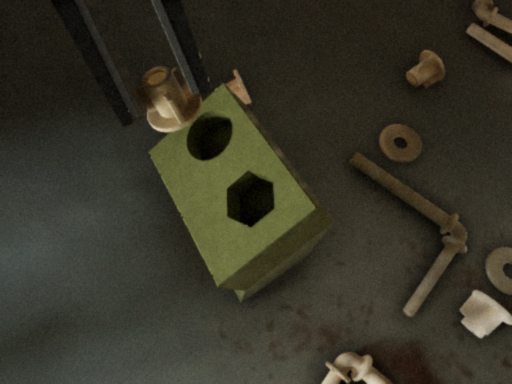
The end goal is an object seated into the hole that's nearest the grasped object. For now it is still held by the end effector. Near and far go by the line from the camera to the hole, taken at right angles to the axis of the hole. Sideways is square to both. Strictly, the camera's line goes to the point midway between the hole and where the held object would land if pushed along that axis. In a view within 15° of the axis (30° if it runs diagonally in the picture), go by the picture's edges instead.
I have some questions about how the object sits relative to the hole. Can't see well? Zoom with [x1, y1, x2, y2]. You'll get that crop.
[120, 50, 290, 220]
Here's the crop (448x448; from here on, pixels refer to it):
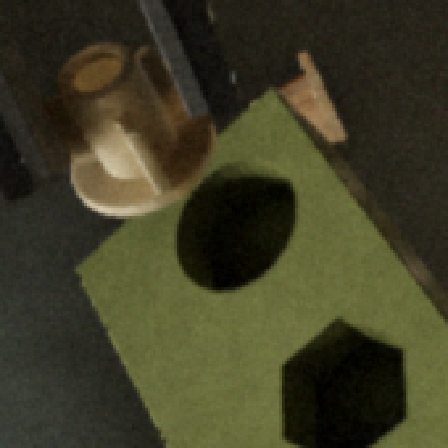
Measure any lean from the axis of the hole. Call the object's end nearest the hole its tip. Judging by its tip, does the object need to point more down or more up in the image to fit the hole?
up
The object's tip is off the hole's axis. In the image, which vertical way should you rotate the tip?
Up
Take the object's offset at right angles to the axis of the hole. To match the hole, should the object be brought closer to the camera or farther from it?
Closer
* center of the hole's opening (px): (234, 224)
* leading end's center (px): (146, 160)
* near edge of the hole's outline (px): (279, 257)
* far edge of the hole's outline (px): (191, 193)
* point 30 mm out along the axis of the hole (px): (124, 144)
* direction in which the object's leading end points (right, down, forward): [0.23, 0.53, 0.82]
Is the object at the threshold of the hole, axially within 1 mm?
no
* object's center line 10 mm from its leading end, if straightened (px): (105, 130)
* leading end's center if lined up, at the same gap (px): (159, 170)
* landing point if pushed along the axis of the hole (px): (221, 214)
